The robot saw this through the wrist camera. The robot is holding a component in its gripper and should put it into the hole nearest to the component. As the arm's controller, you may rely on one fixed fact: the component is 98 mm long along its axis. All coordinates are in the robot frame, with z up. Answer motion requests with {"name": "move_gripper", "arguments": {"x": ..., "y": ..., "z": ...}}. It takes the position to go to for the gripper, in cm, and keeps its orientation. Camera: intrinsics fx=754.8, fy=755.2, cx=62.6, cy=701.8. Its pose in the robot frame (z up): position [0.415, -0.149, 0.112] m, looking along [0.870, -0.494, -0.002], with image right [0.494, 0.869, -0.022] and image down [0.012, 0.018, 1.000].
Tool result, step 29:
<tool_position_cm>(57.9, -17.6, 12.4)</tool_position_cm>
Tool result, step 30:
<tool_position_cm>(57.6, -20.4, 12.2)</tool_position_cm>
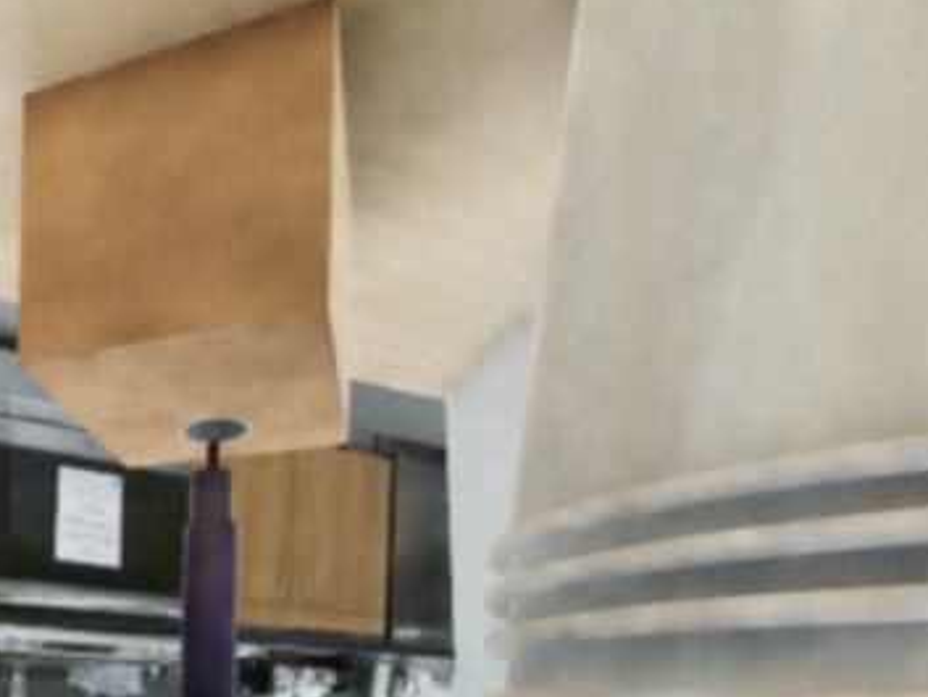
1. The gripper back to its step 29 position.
{"name": "move_gripper", "arguments": {"x": 57.9, "y": -17.6, "z": 12.4}}
